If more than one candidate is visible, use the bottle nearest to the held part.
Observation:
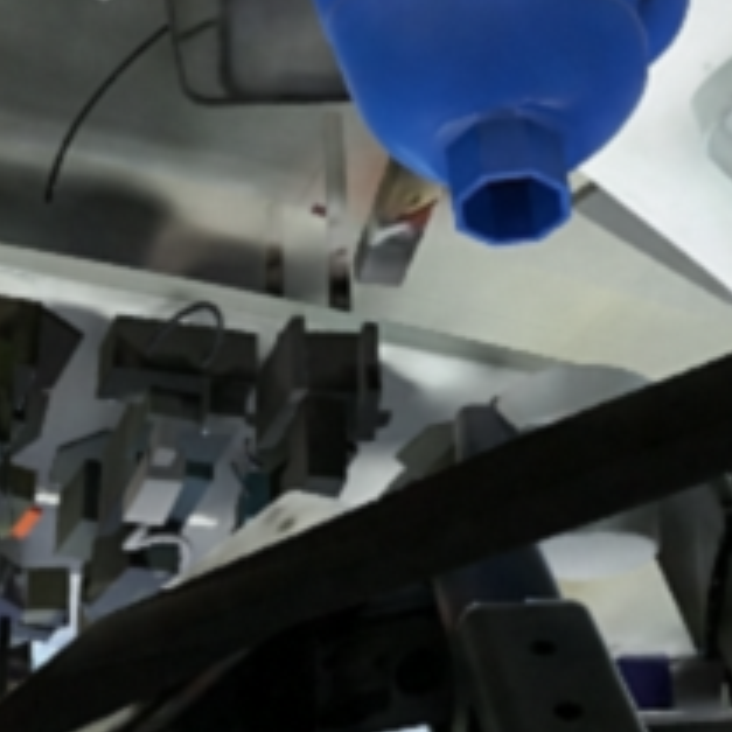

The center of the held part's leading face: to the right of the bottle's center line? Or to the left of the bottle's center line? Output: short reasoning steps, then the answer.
Leading end at (579, 405), bottle at (512, 210)
Gap along the axis ≈ 34.3 mm
Pushed straight on, it lands at (551, 216)
Its miss has a component of 37.6 px to the right
Scale that way ≈ 6.28 px/mm
Offset = 37.6 / 6.28 = 6.0 mm
Final answer: right
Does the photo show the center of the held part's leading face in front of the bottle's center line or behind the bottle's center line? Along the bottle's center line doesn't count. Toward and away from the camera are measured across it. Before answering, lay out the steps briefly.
Leading end at (579, 405), bottle at (512, 210)
Gap along the axis ≈ 34.3 mm
Pushed straight on, it lands at (551, 216)
Its miss has a component of 12.0 px away from the viewer
Scale that way ≈ 3.82 px/mm
Offset = 12.0 / 3.82 = 3.1 mm
Final answer: behind
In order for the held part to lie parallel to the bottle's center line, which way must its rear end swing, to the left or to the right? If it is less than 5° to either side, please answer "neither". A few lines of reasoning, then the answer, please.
Leading end at (579, 405)
20 mm back along its center line: (590, 534)
If it were straight, that would be at (595, 533)
The difference has a component of 4.9 px to the left
At about 7.24 px/mm, that's 4.9 / 7.24 = 0.7 mm
Its rear end leans asin(0.7 / 20) = 2° that way, so its leading end points to the right
Final answer: neither
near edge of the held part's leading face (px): (575, 361)
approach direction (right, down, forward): [-0.02, -0.90, 0.43]
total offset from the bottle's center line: 6.8 mm
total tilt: 2°
